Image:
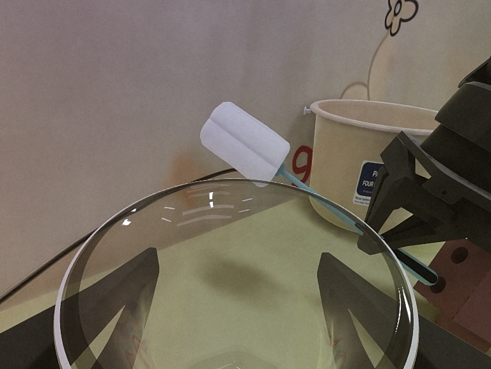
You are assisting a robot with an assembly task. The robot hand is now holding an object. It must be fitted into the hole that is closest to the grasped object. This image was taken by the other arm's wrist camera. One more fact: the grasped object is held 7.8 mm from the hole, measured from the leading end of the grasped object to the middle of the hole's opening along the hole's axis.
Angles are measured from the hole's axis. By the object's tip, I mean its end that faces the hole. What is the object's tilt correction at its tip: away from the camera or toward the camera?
The tip needs 2° toward the camera.

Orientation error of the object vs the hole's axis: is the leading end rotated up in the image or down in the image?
down

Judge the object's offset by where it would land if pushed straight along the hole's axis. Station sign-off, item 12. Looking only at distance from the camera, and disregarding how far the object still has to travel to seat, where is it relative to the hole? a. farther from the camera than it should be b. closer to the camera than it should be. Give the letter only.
b

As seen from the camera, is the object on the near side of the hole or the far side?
near

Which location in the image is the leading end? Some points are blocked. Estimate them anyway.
(434, 281)

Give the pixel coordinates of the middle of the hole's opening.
(437, 284)

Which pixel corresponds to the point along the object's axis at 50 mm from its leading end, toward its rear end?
(391, 250)

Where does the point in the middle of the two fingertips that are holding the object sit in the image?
(363, 249)

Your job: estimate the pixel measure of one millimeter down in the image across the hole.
1.1

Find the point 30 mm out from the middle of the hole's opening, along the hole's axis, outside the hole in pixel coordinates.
(410, 268)

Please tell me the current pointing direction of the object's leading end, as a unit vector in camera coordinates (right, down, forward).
[0.81, 0.58, 0.00]

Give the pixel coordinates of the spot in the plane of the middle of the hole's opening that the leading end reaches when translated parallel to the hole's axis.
(441, 285)

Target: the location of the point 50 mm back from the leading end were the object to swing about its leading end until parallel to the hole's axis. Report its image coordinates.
(387, 253)
